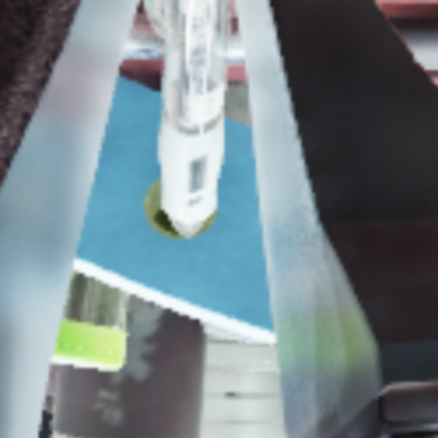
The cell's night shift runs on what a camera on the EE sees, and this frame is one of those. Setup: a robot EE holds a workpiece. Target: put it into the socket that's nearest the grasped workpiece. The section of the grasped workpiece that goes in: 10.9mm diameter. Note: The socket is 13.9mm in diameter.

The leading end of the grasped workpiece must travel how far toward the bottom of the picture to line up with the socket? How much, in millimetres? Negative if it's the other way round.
-7

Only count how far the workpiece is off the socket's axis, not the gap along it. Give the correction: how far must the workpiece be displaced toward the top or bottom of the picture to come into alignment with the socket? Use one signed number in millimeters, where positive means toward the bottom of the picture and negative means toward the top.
-7 mm

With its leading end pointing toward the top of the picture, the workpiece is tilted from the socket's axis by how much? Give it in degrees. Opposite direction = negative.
-13
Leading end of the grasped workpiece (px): [187, 231]
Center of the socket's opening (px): [180, 206]
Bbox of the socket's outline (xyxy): [149, 178, 211, 234]
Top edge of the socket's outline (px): [181, 177]
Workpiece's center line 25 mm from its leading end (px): [188, 186]
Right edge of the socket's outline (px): [211, 206]
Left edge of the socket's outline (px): [149, 204]
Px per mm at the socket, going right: 4.5

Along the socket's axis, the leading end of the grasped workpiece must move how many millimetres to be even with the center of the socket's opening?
Unclear from nearly end-on: about 1 to 23 mm. A side view would help.
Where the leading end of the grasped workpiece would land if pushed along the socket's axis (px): [186, 235]
